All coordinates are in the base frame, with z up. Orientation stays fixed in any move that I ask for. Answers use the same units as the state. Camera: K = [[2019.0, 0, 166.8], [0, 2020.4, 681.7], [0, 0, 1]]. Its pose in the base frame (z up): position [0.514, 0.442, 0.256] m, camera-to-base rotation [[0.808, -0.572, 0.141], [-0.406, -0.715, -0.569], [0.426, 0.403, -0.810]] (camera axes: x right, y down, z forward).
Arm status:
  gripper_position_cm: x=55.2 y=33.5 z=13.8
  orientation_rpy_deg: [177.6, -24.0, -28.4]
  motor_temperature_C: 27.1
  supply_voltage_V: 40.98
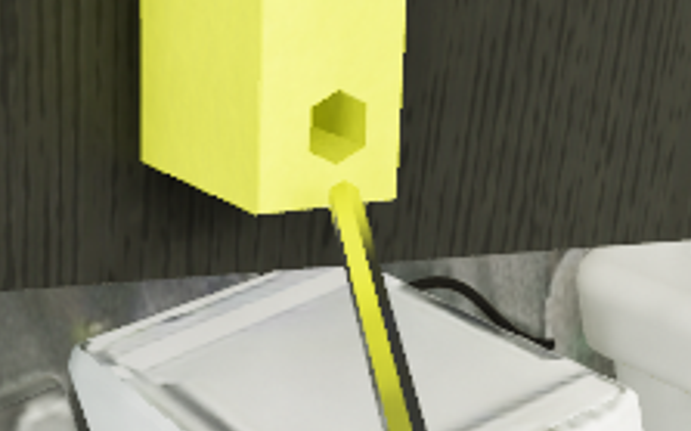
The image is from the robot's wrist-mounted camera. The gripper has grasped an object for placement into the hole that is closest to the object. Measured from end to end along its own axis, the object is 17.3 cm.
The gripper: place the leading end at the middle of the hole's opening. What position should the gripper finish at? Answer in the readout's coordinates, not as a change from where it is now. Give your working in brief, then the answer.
Now at x=55.2 y=33.5 z=13.8
Move by x=0.5 y=0.6 z=-0.6
x: 55.2 + 0.5 = 55.7
y: 33.5 + 0.6 = 34.1
z: 13.8 - 0.6 = 13.2
So: x=55.7 y=34.1 z=13.2
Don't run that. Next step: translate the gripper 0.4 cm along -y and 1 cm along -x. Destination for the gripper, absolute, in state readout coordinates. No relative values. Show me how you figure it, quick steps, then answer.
Now at x=55.2 y=33.5 z=13.8
Move by x=-1.0 y=-0.4 z=0.0
x: 55.2 - 1.0 = 54.2
y: 33.5 - 0.4 = 33.1
z: 13.8 + 0.0 = 13.8
So: x=54.2 y=33.1 z=13.8
